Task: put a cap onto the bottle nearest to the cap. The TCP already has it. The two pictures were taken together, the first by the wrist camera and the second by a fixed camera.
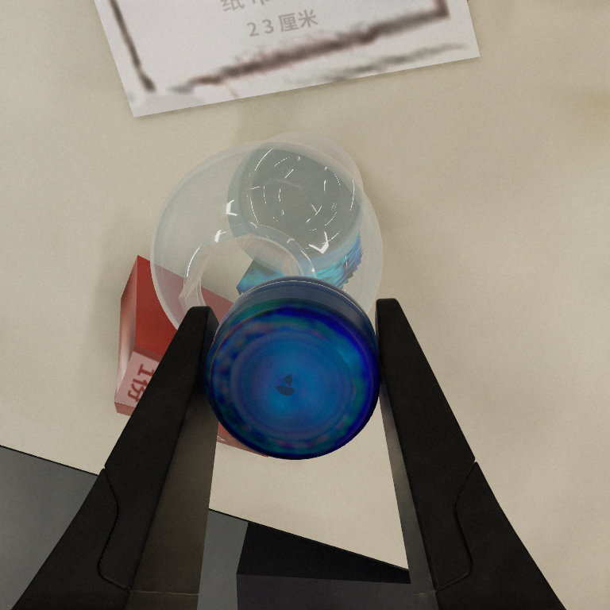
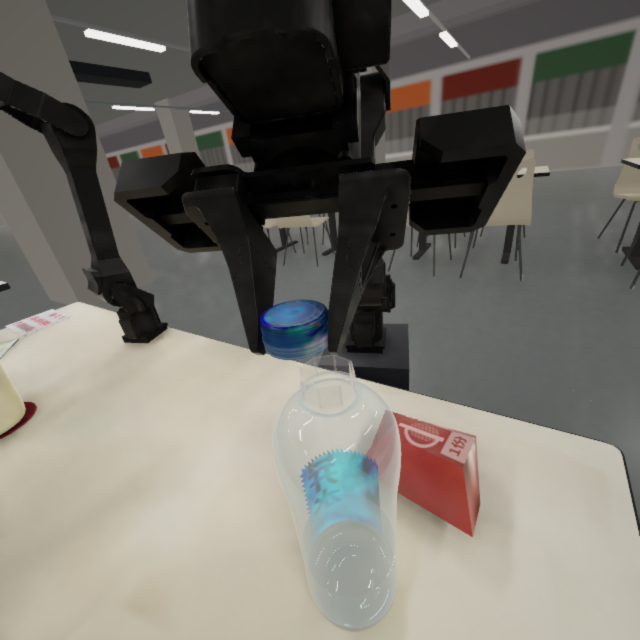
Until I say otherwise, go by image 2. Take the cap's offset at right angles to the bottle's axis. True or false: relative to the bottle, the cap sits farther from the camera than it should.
True

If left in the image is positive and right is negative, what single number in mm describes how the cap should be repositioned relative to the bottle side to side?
-10.9 mm

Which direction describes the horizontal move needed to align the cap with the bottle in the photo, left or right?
Right

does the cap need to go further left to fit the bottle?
no
